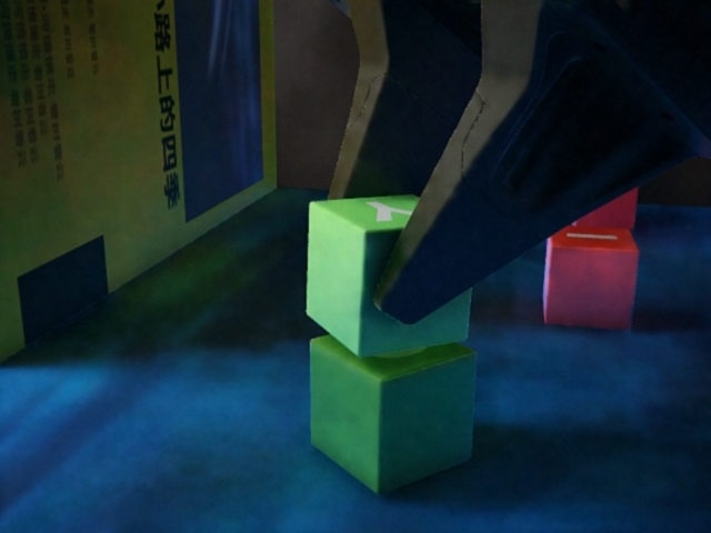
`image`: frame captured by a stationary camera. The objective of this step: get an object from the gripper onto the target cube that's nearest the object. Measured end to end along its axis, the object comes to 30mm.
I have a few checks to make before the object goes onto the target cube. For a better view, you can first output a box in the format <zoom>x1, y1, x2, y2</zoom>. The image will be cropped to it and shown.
<zoom>190, 90, 560, 460</zoom>
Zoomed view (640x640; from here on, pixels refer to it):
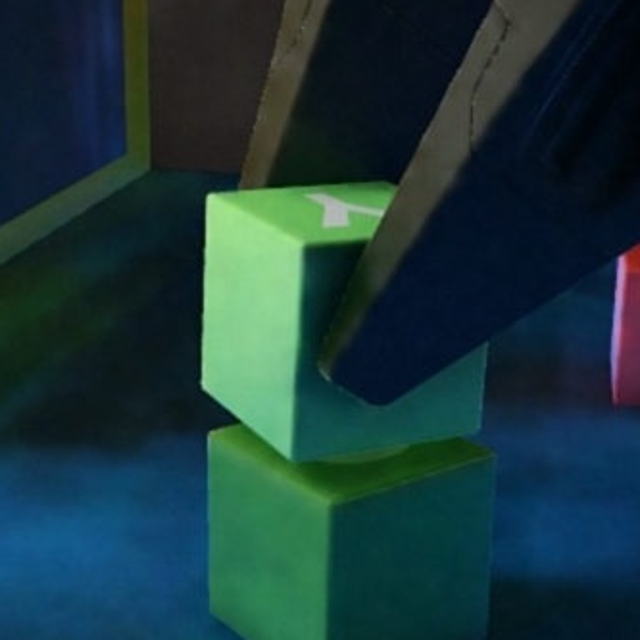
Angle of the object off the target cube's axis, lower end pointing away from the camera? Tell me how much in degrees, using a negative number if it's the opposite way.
0
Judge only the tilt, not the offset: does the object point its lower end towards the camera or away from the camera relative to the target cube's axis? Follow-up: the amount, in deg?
0°
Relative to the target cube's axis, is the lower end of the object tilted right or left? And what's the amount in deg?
left, 2°
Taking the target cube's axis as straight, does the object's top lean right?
yes
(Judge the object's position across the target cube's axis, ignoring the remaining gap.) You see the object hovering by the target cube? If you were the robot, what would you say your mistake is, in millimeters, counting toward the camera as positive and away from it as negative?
-2.4 mm
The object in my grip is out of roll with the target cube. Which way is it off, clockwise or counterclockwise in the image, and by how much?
Clockwise, by 9°.
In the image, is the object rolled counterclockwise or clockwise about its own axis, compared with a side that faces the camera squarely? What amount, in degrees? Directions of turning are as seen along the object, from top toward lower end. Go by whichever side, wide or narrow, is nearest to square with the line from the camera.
counterclockwise, 30°
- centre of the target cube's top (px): (350, 440)
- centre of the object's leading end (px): (336, 411)
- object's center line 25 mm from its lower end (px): (346, 242)
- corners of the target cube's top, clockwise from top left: (204, 429), (367, 388), (501, 451), (330, 503)
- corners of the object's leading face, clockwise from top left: (199, 389), (374, 366), (481, 434), (291, 465)
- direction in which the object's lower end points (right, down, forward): [-0.04, 0.95, 0.30]
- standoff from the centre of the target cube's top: 3.4 mm
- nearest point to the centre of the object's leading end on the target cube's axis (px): (351, 418)
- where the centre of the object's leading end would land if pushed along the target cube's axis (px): (336, 433)
